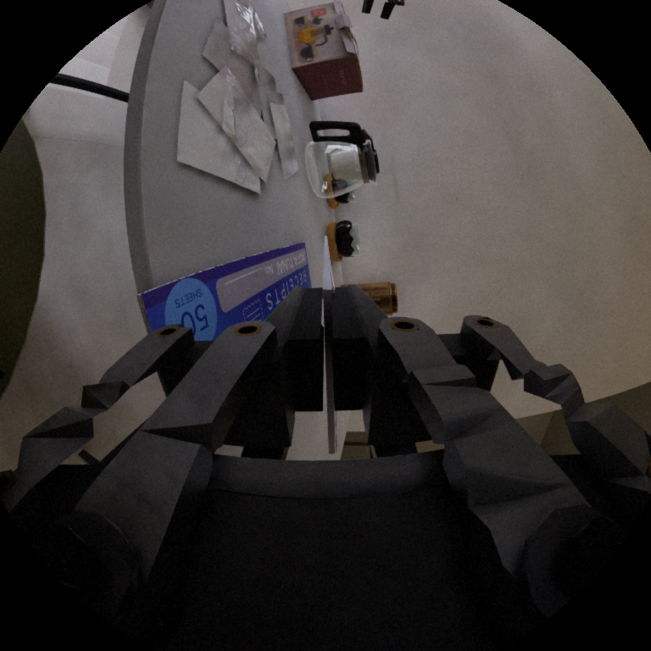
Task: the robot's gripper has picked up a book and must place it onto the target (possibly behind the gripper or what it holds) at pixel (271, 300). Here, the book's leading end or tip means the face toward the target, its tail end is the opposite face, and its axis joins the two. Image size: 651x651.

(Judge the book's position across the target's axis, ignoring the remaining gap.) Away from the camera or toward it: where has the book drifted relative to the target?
Away from it
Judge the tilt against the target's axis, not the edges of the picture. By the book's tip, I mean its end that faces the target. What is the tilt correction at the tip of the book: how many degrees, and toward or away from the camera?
13° away from the camera
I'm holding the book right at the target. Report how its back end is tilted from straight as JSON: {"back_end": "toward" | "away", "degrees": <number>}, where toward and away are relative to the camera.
{"back_end": "away", "degrees": 13}
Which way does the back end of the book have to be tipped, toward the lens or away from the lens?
Toward the lens
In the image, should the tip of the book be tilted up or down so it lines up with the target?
down
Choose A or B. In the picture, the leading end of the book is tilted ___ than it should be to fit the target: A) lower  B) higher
B
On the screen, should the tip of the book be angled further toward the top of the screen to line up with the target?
No
